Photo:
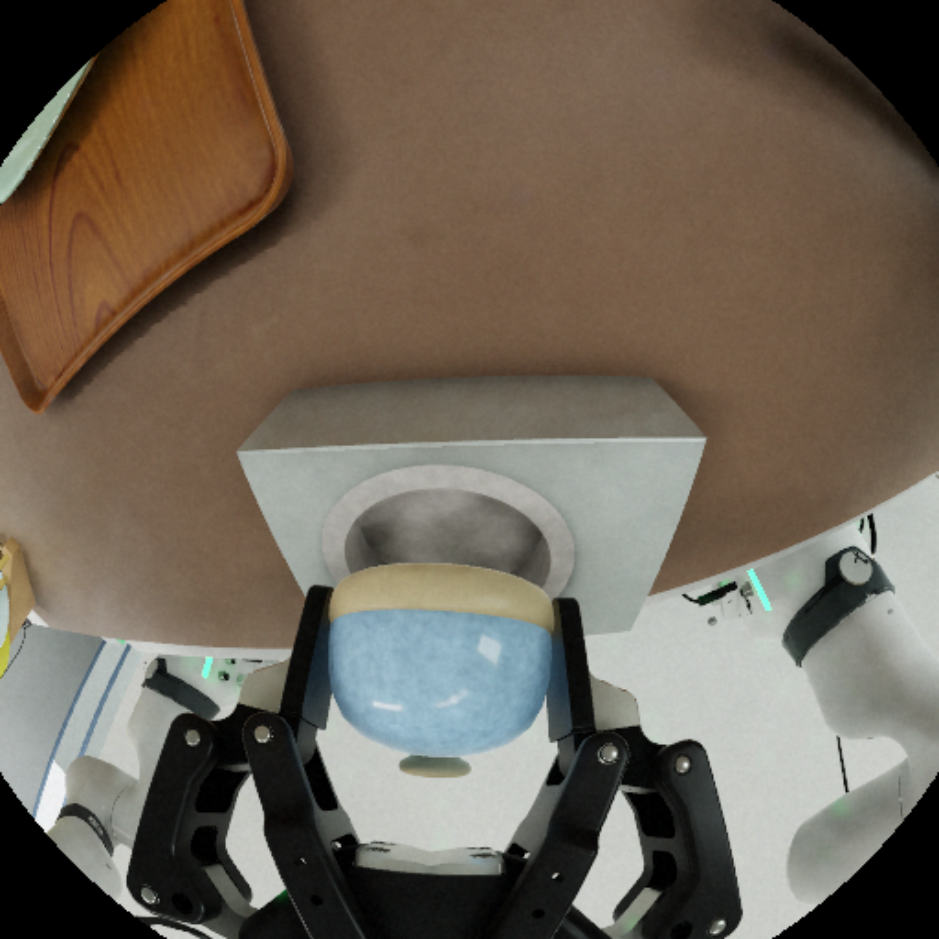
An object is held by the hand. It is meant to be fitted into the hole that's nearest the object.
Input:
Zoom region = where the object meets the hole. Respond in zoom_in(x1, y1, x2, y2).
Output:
zoom_in(270, 410, 710, 850)
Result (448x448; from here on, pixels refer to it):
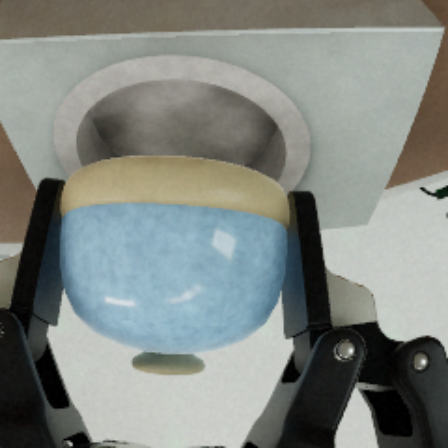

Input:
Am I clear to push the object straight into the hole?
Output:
Not yet. Swing the object's rear end 17.2° nearer to the camera, pivoting on its leading end. Then slide it straight in.

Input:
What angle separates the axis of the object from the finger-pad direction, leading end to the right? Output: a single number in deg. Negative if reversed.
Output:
-0.1

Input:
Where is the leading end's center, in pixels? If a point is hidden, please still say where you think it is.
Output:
(175, 195)

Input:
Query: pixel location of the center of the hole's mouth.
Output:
(180, 163)

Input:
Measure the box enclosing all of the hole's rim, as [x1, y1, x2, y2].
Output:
[76, 79, 285, 218]

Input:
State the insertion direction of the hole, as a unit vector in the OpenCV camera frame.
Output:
[0.02, -0.58, 0.82]

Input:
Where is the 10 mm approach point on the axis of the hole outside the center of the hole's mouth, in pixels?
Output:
(177, 188)

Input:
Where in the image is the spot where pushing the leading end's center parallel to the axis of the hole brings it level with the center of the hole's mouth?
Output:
(178, 163)
